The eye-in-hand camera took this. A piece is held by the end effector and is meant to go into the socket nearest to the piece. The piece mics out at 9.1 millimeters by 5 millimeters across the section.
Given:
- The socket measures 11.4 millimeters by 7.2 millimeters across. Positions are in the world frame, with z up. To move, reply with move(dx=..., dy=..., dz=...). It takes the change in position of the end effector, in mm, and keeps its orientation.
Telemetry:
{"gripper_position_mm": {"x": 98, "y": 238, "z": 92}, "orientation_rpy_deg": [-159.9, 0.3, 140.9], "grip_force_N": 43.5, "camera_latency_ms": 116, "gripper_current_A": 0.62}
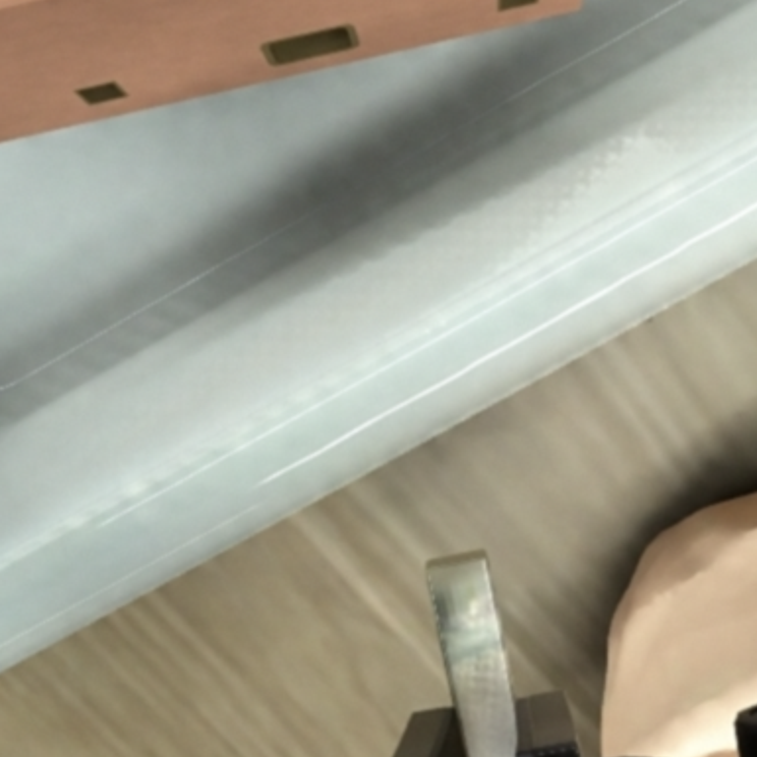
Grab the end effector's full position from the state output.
{"x": 98, "y": 238, "z": 92}

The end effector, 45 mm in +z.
move(dx=0, dy=0, dz=45)
